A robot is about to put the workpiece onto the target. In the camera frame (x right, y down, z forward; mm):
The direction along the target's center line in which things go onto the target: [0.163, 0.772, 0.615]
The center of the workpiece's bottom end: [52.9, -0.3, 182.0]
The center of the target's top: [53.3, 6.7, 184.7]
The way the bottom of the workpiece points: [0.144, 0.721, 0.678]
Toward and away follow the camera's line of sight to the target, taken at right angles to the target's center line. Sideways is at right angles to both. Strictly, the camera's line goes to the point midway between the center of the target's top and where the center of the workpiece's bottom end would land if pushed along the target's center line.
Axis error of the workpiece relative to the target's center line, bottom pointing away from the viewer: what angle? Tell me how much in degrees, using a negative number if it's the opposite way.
4.3
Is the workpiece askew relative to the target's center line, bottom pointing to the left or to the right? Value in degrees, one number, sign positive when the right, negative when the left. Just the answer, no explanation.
-2.1
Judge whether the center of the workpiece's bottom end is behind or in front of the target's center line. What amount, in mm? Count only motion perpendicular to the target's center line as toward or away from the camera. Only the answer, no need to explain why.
Behind, 2 mm
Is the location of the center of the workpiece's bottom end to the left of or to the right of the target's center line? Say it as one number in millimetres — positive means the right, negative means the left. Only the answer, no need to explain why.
0
